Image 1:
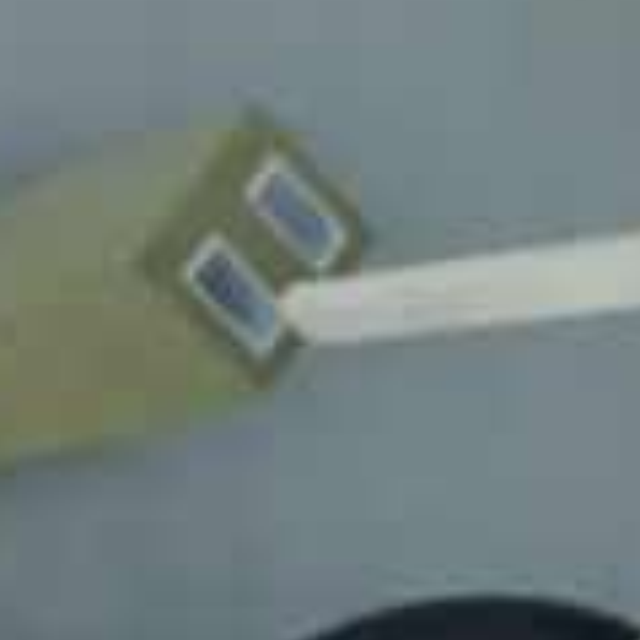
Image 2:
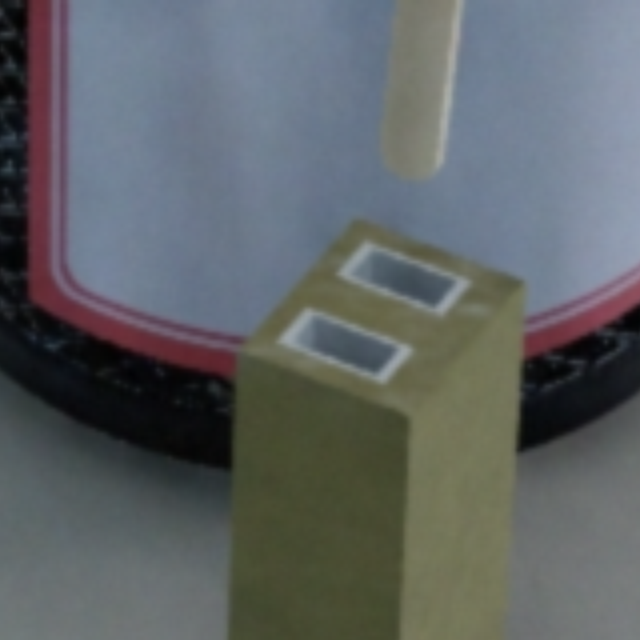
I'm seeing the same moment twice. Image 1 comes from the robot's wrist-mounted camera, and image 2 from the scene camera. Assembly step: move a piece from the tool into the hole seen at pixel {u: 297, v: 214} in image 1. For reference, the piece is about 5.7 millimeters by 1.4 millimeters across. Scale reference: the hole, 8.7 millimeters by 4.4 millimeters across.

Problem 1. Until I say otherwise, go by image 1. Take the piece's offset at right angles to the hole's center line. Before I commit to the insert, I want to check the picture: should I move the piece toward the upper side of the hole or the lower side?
Move it toward the upper side in the picture.
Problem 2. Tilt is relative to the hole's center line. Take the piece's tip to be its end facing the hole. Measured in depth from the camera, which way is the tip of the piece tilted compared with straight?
Away from the camera
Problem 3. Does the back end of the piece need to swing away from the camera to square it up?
Yes
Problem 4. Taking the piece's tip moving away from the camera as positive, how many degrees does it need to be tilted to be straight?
-6.4°
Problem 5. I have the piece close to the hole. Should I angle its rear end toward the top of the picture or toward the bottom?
Top
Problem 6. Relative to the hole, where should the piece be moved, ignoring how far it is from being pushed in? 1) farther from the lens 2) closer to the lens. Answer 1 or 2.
1
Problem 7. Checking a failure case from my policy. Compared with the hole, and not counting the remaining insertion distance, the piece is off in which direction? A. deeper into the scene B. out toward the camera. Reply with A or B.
B
